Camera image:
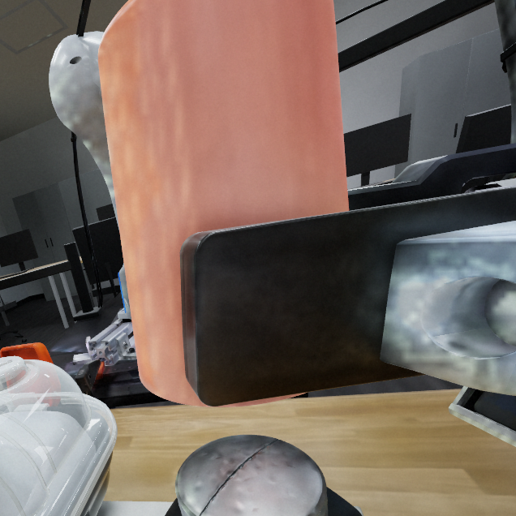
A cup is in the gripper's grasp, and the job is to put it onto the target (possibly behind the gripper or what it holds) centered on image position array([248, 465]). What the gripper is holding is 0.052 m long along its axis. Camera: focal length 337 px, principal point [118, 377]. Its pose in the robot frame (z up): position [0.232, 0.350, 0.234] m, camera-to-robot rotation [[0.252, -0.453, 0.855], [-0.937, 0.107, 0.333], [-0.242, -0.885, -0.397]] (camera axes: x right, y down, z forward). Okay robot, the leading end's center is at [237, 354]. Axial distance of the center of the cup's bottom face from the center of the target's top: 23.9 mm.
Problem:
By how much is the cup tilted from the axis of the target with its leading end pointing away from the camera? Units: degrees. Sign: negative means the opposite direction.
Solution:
1

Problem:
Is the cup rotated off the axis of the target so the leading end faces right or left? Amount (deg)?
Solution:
0 degrees

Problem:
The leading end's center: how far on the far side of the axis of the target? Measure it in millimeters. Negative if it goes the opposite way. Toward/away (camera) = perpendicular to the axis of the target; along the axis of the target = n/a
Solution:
5

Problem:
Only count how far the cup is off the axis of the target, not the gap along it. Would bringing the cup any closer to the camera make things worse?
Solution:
No

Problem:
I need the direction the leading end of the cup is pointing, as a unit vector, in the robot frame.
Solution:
[0.02, 0.00, -1.00]

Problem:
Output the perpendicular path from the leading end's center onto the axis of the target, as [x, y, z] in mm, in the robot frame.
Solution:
[-5.4, 0.3, 0.0]

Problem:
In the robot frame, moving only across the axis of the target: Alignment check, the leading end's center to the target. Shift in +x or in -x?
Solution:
-x

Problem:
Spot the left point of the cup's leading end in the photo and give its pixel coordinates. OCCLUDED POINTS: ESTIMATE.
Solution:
[140, 366]

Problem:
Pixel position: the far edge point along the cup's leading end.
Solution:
[233, 321]

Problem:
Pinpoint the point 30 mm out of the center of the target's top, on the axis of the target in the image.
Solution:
[233, 336]
